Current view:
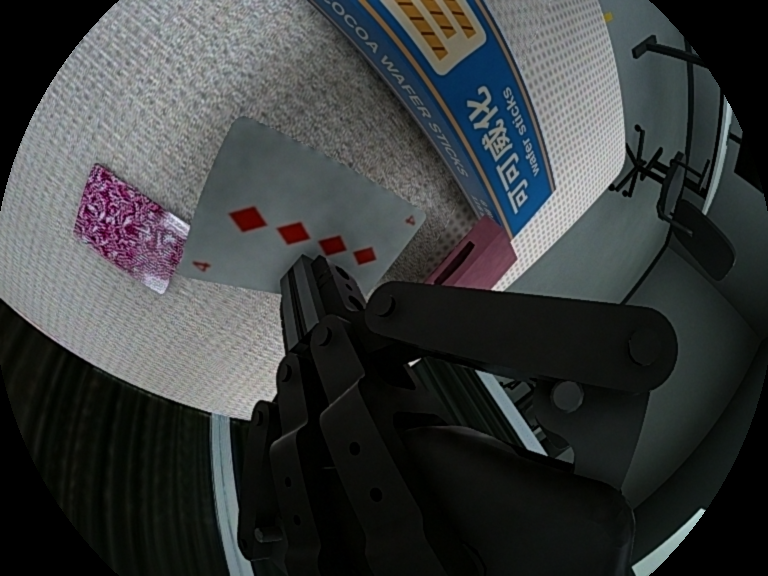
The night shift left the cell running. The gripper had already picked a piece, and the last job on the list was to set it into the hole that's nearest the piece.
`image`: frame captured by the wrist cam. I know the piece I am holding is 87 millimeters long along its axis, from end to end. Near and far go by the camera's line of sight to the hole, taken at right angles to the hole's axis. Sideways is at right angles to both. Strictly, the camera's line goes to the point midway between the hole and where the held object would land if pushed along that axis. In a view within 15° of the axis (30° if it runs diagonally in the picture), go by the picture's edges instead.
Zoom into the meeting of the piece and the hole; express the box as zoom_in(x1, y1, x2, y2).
zoom_in(190, 60, 570, 440)
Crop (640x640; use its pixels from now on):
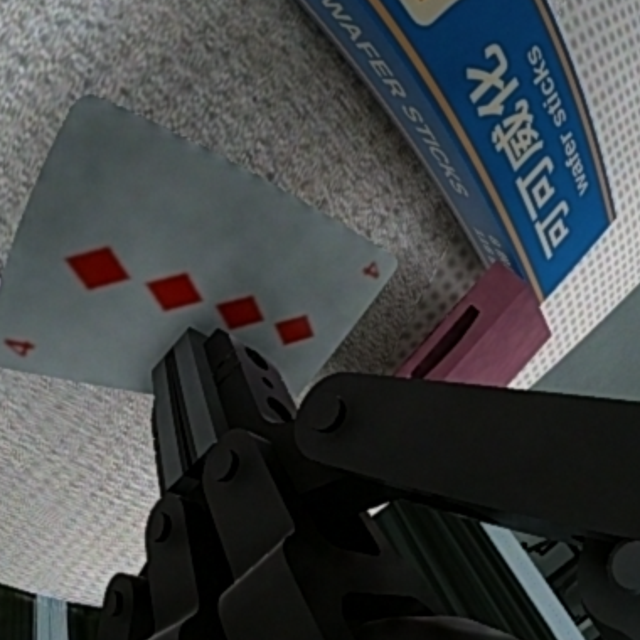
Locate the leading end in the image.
[339, 342]
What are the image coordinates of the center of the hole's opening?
[417, 376]
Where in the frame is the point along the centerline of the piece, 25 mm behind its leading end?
[272, 320]
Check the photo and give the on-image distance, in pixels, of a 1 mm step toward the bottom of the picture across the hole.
2.9
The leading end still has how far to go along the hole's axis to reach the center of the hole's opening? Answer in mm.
38 mm
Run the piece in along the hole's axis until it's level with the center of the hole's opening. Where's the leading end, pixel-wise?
[398, 370]
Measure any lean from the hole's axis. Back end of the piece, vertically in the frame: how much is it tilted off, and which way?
4°, down
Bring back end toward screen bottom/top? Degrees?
Toward screen top, 4°
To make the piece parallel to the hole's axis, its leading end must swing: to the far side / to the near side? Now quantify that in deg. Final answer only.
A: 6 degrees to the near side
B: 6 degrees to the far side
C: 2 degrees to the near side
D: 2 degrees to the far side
B
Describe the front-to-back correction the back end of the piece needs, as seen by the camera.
Leaning toward the camera
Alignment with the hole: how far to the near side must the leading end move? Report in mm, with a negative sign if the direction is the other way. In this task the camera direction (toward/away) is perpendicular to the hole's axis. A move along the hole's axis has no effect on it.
8
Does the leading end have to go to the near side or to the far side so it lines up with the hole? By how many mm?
8 mm to the near side
